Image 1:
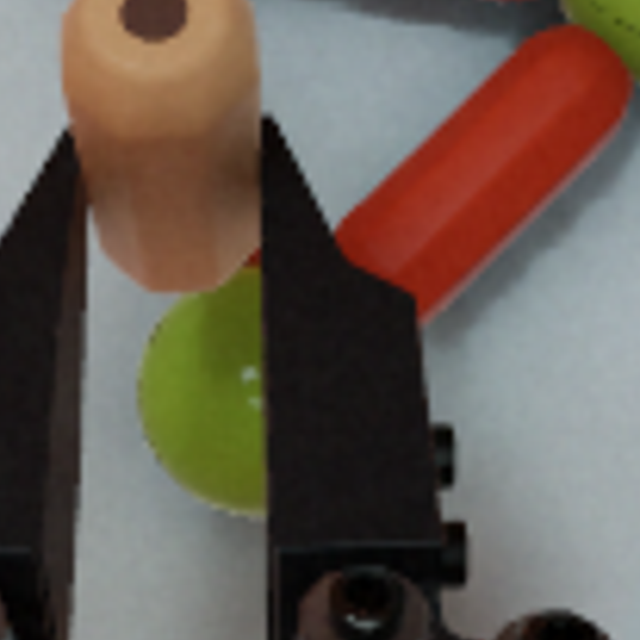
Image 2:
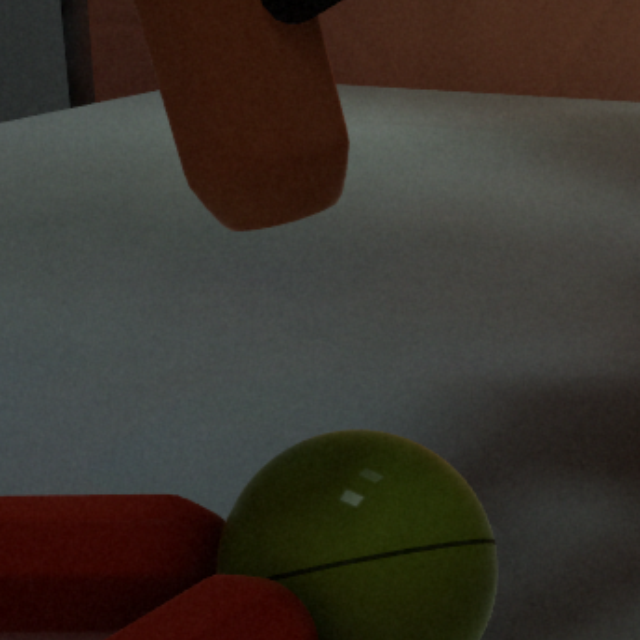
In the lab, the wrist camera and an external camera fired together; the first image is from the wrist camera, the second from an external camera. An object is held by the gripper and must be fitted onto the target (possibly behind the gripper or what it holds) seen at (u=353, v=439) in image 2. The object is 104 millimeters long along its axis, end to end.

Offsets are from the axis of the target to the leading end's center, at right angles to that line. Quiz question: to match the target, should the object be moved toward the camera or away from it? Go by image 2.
Away from it
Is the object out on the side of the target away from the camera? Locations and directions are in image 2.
No
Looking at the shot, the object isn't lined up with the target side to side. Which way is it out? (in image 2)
Left
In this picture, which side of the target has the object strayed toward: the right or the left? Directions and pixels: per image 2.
It has strayed toward the left.
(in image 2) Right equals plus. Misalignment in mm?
-1 mm
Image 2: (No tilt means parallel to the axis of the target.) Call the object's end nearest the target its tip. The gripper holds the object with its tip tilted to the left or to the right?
The tip is tilted to the right.
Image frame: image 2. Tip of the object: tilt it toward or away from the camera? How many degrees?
Away, 2°
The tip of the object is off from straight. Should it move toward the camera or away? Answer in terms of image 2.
away
